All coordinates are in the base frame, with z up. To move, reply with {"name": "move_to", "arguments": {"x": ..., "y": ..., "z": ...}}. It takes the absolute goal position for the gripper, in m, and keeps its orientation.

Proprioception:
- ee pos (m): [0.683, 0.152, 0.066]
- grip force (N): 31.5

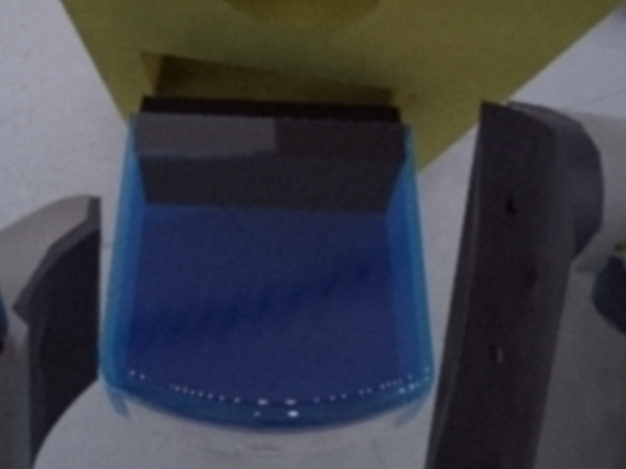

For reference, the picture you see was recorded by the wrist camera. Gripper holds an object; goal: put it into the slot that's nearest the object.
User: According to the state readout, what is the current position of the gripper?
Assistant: [0.683, 0.152, 0.066]
